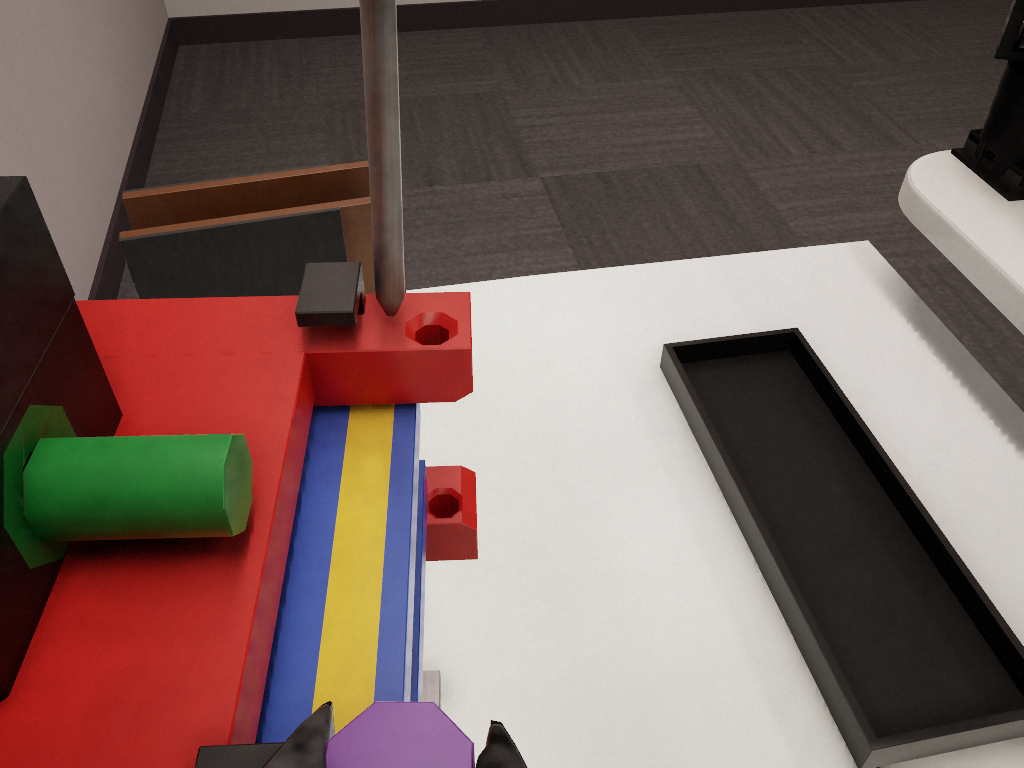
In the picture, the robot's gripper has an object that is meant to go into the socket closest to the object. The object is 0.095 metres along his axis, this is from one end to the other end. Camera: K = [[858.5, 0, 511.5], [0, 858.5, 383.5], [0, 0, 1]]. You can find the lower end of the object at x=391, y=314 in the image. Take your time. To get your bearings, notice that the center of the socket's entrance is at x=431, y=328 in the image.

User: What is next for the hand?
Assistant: Tilt the object's rear end 3° left and 3° closer to the camera, pivoting on its leading end. Move the object 8 mm right and 4 mm closer to the camera. Then guide it straight in.
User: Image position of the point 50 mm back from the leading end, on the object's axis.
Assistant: x=381, y=88
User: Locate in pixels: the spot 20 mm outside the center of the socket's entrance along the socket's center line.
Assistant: x=426, y=251
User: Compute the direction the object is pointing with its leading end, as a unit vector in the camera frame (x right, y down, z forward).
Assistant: [-0.05, 0.77, 0.63]
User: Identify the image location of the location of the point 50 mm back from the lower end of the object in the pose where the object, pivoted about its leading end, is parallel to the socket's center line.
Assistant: x=367, y=94
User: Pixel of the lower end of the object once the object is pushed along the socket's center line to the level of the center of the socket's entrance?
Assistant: x=391, y=319
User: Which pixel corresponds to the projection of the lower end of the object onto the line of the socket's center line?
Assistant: x=431, y=323
